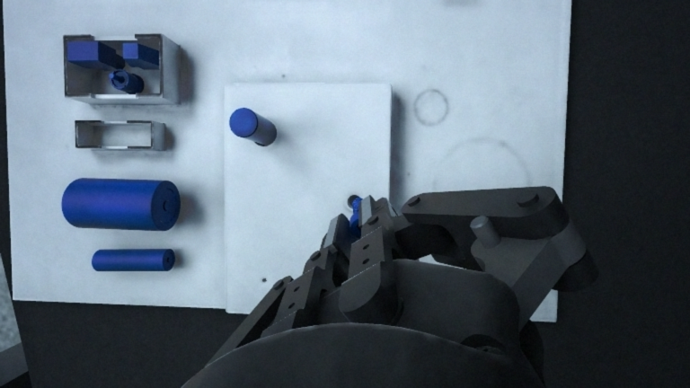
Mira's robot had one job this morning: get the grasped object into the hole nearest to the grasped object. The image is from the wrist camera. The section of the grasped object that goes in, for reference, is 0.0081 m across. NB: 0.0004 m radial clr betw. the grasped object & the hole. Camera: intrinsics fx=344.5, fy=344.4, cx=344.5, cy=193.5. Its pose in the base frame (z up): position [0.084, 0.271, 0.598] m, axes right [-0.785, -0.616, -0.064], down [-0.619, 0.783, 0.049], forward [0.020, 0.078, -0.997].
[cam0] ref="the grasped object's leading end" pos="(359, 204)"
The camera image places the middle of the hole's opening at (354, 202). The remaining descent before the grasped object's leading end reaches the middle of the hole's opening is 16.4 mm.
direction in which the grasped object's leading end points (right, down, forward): [-0.02, -0.43, 0.90]
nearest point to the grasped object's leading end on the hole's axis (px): (353, 204)
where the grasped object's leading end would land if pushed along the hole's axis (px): (359, 202)
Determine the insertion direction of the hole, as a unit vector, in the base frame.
[0.00, 0.00, -1.00]
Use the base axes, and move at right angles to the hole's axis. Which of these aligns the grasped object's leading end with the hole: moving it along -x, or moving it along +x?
+x
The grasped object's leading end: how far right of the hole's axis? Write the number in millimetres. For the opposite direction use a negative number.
3
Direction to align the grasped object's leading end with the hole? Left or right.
left
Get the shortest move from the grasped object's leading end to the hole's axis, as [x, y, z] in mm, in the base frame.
[2.6, 2.2, 0.0]
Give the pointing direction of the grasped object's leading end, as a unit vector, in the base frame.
[0.30, -0.25, -0.92]
